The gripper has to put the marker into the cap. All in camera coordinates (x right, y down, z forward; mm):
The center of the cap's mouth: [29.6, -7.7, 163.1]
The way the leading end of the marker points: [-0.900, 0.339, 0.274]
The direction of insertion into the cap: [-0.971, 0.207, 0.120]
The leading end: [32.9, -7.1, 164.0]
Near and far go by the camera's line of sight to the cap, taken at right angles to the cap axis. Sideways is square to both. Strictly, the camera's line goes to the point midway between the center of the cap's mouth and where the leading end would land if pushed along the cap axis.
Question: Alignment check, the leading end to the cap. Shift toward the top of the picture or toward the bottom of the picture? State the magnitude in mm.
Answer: up, 1.2 mm
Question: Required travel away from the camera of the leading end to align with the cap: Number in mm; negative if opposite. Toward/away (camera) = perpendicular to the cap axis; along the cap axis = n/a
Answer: -1.3
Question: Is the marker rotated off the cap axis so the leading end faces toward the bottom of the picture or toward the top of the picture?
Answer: down
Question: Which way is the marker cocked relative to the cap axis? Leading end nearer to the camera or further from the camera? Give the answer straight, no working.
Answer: further
